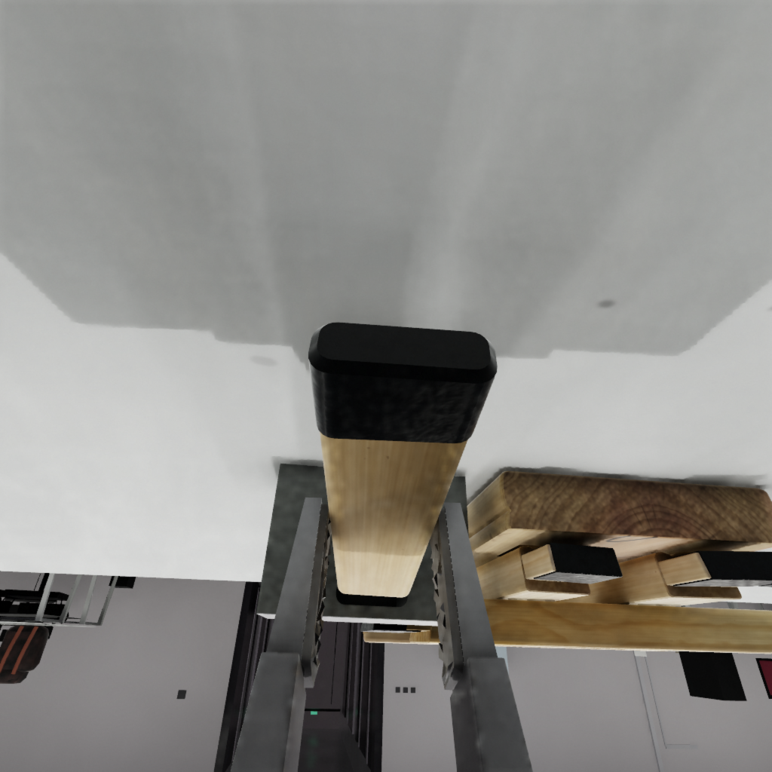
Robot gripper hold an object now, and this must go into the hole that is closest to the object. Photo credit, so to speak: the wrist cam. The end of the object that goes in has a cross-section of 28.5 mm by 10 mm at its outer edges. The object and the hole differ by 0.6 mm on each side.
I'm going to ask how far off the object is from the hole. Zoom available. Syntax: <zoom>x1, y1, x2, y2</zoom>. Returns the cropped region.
<zoom>280, 440, 470, 630</zoom>
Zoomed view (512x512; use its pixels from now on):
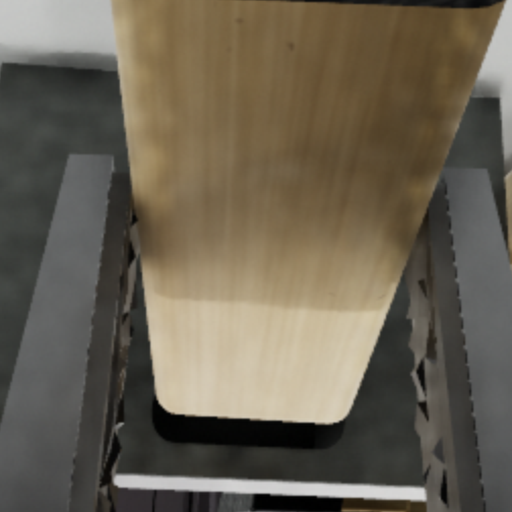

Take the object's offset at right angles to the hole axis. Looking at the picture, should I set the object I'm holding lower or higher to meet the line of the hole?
lower

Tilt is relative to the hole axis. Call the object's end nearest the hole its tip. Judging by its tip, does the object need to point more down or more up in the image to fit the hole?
up

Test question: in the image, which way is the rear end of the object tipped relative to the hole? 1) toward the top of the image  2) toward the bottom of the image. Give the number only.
1
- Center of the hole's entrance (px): (249,405)

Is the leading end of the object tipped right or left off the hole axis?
Right

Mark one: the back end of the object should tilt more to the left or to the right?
right
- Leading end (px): (254,385)
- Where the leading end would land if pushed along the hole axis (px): (247,393)
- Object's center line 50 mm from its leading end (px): (269,267)
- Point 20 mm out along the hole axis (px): (262,391)
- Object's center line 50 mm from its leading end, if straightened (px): (296,332)
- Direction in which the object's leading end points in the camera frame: [-0.05, 0.61, 0.79]
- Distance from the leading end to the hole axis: 1.7 mm
